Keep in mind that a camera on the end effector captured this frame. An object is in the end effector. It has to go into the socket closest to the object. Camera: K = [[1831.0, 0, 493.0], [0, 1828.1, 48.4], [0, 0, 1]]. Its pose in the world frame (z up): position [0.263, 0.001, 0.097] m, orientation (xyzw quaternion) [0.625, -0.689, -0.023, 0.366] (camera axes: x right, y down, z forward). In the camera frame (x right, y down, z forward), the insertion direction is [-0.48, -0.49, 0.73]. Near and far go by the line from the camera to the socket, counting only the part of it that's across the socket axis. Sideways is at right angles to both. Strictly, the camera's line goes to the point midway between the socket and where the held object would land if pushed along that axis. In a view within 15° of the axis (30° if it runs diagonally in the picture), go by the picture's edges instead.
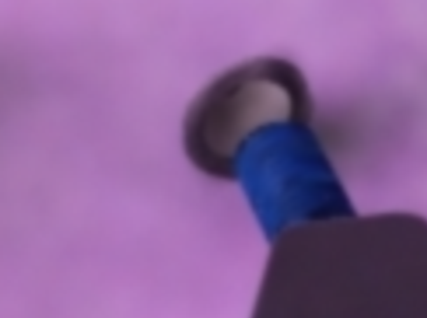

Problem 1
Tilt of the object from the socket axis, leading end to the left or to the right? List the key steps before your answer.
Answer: Leading end at (275,153)
10 mm back along its center line: (307,218)
If it were straight, that would be at (319,213)
The difference has a component of 12.2 px to the left
At about 11.42 px/mm, that's 12.2 / 11.42 = 1.1 mm
Its back end leans asin(1.1 / 10) = 6° that way, so its leading end points to the right
Answer: Right
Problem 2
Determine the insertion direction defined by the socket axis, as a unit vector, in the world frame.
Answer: [0.00, 0.00, -1.00]
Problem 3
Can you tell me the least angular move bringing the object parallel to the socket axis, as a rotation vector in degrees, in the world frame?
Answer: [6, 2, 0]
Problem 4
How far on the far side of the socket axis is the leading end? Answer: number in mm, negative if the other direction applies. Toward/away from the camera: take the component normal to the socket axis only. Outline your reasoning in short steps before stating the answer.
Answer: Leading end at (275,153), socket at (249,121)
Gap along the axis ≈ 3.3 mm
Pushed straight in, it lands at (261,134)
Its miss has a component of 17.9 px further from the camera
Scale that way ≈ 8.2 px/mm
Offset = 17.9 / 8.2 = 2.2 mm
Answer: 2.2
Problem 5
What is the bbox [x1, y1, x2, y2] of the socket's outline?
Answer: [204, 81, 292, 161]
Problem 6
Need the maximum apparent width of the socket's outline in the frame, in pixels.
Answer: 96
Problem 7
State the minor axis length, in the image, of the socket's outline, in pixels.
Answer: 72
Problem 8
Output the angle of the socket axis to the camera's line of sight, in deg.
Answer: 40
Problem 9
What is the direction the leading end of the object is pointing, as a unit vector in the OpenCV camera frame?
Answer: [-0.38, -0.53, 0.75]
